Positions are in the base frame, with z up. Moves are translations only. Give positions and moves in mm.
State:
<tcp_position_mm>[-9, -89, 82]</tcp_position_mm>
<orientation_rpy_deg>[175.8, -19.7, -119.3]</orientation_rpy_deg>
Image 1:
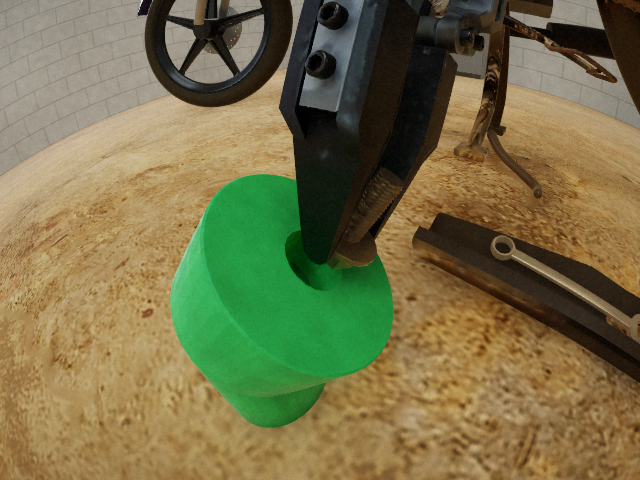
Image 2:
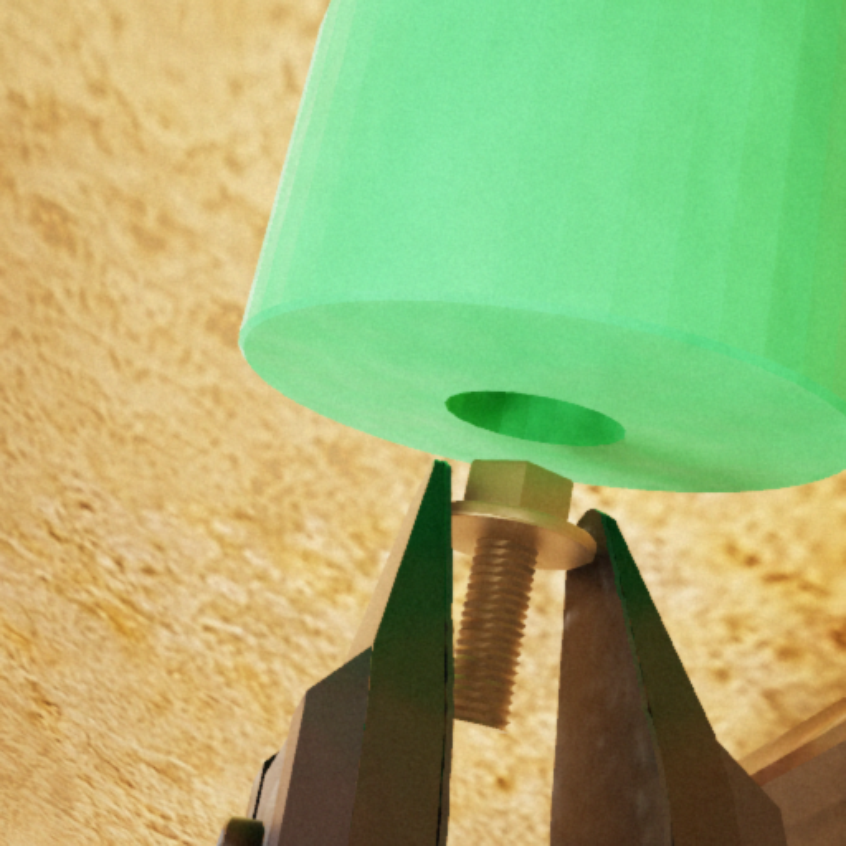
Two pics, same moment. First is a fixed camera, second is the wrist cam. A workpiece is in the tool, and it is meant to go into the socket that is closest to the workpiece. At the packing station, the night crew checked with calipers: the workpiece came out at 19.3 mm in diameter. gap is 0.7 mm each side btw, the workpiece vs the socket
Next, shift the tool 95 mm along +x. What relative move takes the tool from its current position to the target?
[95, 0, 0]
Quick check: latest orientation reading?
[175.8, -19.7, -119.3]
